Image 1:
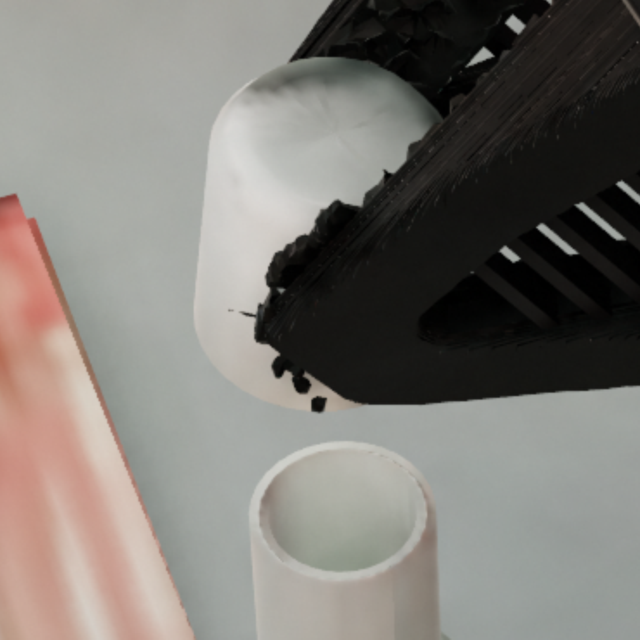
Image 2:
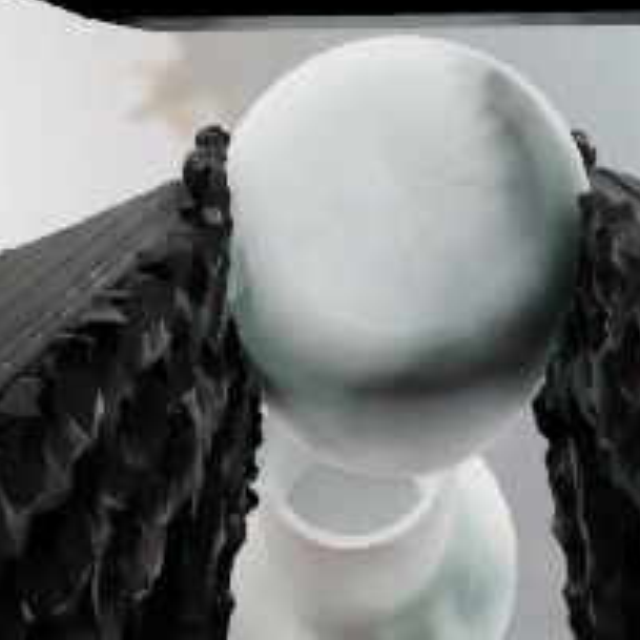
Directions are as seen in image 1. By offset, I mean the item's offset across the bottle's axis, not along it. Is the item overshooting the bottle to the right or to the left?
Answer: left
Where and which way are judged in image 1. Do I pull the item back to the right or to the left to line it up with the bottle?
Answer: right
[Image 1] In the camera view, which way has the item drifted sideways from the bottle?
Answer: To the left
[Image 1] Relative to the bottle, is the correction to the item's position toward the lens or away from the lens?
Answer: Toward the lens
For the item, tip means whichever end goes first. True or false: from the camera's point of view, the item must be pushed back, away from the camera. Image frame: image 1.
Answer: False
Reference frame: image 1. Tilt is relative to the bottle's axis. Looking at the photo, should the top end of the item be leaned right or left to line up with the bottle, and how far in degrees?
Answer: Left, 6.3°
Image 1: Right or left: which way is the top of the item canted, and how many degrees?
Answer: Right, 6.3 degrees
